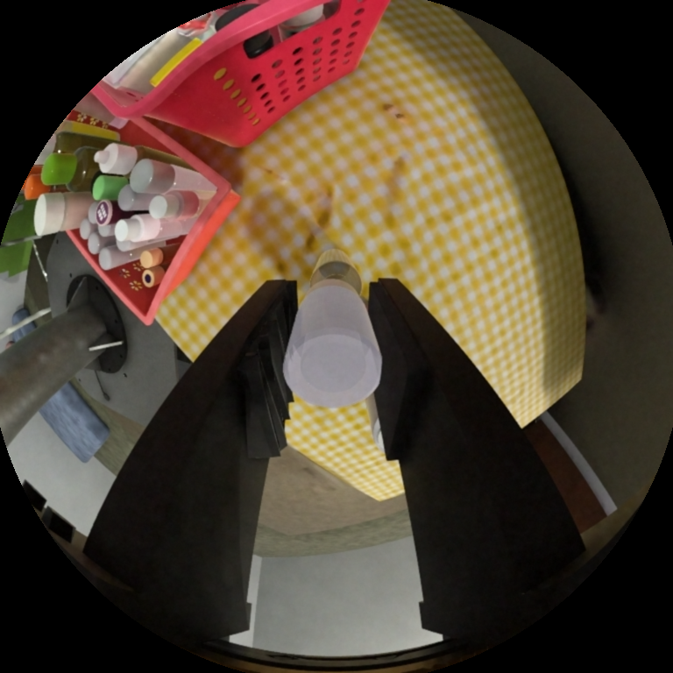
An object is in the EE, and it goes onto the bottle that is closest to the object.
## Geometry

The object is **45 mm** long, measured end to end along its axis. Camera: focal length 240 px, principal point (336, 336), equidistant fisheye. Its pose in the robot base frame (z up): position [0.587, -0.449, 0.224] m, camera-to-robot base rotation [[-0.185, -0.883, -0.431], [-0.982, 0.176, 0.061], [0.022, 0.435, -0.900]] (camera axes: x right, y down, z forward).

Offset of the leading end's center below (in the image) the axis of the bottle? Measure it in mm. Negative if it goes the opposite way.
-3
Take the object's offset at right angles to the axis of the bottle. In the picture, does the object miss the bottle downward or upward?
It misses upward in the picture.
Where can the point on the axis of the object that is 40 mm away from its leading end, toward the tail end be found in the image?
(333, 363)
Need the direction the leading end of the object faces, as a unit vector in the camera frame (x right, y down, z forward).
[-0.02, -0.47, 0.88]
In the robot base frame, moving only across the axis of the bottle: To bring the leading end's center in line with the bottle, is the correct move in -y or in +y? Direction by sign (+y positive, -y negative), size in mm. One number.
-2
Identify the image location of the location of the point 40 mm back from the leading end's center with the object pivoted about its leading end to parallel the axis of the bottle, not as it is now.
(332, 358)
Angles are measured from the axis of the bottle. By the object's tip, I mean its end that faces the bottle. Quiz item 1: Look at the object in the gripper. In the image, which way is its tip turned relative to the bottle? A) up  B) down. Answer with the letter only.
A
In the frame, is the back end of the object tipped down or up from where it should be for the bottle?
down
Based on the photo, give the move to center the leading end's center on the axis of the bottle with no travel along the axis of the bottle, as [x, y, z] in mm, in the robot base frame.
[-2.9, -2.0, 0.0]
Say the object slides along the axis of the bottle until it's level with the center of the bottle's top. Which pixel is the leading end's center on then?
(331, 286)
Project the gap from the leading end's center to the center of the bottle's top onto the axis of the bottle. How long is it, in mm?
Unclear from nearly end-on: about 29 to 43 mm. A look from the side would help.
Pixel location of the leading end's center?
(332, 306)
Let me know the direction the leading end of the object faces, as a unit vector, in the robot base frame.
[0.04, -0.01, -1.00]
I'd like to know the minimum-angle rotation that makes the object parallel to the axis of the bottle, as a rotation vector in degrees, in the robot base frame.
[0, 2, 0]
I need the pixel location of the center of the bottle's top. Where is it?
(336, 290)
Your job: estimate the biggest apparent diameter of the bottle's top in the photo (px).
33 px
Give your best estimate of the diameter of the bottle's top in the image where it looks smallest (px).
32 px
